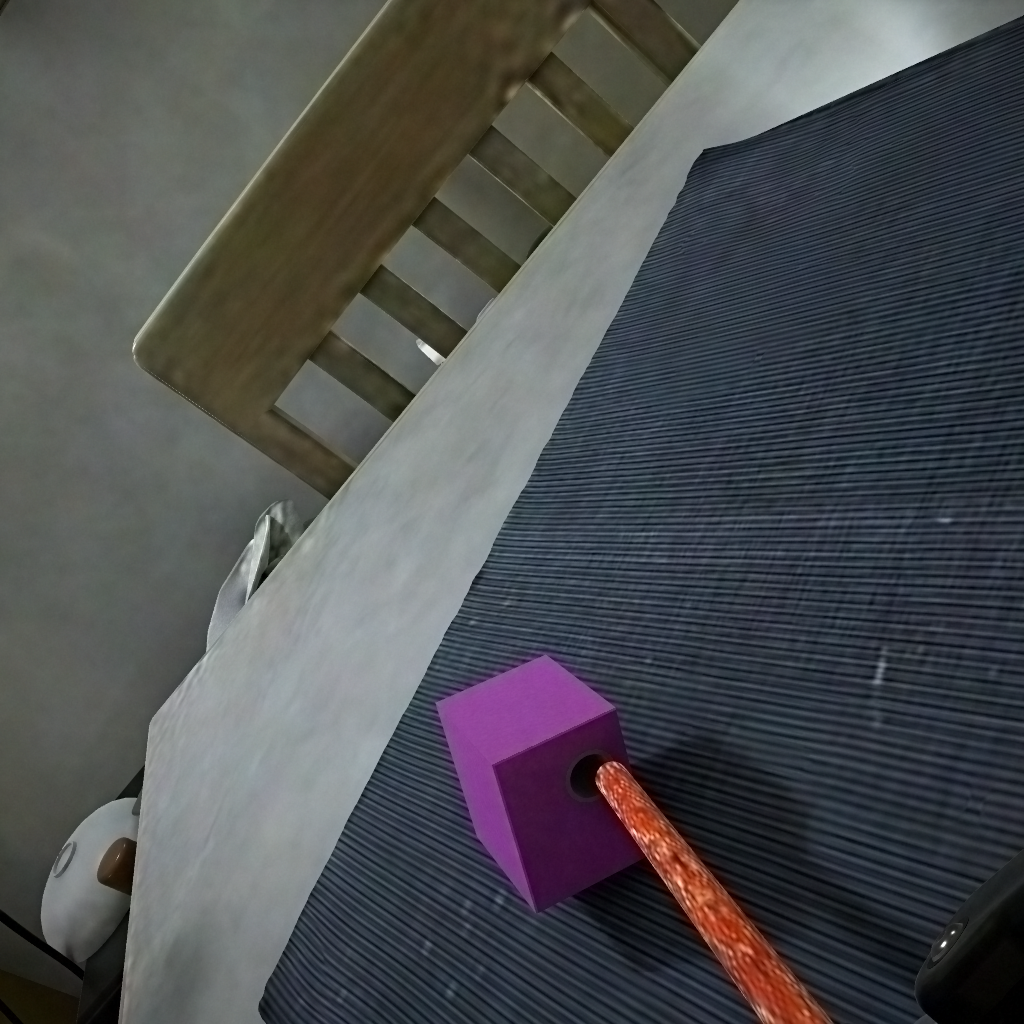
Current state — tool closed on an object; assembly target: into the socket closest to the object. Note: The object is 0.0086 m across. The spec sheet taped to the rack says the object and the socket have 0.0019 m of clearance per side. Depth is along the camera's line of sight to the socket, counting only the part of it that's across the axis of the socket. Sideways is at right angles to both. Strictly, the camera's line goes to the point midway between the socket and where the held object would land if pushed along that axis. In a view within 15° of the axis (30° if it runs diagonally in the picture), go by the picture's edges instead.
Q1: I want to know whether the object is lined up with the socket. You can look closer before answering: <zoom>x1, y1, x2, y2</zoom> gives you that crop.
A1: <zoom>540, 670, 680, 810</zoom>
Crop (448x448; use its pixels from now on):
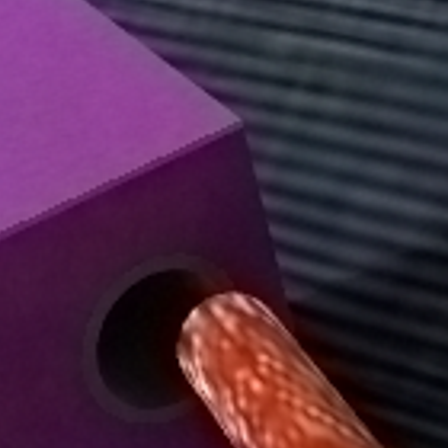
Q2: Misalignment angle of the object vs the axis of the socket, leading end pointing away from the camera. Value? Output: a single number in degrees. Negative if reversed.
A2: 15
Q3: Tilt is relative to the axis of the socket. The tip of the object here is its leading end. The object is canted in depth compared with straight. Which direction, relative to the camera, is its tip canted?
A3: Away from the camera
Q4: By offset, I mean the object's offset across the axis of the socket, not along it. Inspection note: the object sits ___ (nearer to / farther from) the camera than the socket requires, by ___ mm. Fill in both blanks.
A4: Nearer to, 3 mm
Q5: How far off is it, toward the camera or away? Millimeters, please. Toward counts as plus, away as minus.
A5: +3 mm
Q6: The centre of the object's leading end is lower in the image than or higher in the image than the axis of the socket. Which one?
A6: higher
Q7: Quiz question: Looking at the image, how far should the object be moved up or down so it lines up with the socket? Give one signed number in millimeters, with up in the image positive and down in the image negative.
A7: -3 mm
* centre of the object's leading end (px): (228,343)
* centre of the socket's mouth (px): (163,339)
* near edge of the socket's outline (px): (118,298)
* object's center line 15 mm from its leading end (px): (277,407)
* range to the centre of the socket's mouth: 29.6 cm
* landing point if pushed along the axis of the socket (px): (167,289)
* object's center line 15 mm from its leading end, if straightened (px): (320,425)
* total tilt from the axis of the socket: 16°
